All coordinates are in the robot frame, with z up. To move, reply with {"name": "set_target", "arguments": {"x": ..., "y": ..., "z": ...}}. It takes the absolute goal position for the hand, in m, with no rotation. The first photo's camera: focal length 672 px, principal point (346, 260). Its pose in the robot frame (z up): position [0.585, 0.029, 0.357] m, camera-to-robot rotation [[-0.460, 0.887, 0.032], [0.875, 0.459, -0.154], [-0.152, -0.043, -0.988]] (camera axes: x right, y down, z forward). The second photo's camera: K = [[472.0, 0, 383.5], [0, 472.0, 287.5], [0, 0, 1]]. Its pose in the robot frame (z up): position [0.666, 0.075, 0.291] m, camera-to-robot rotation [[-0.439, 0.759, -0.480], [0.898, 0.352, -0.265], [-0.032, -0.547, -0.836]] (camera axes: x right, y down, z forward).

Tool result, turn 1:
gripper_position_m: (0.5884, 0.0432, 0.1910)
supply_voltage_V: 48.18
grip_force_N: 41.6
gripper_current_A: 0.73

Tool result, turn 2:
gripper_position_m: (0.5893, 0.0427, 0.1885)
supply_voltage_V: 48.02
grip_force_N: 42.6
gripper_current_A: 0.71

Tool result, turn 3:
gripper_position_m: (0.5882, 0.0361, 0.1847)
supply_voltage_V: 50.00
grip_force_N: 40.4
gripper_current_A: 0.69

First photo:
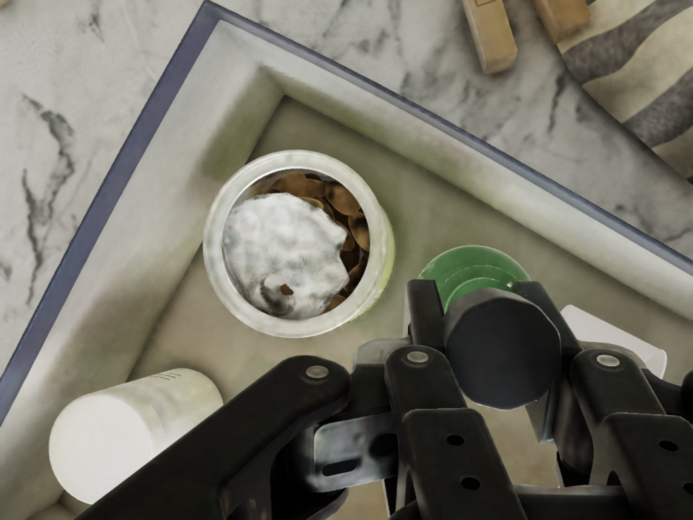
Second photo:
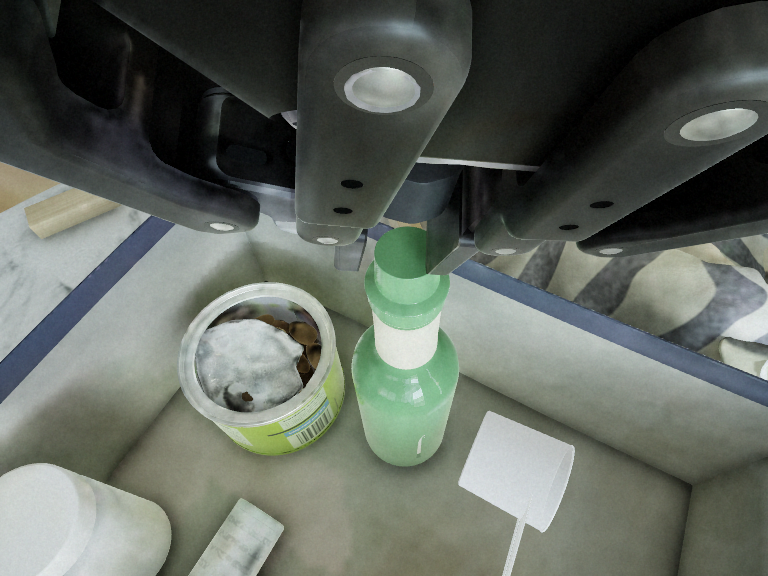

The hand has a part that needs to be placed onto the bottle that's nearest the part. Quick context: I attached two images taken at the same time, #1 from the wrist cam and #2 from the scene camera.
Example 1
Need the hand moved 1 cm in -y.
{"name": "set_target", "arguments": {"x": 0.5882, "y": 0.0261, "z": 0.1847}}
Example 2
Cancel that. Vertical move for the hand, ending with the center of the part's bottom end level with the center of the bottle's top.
{"name": "set_target", "arguments": {"x": 0.5882, "y": 0.0361, "z": 0.1540}}
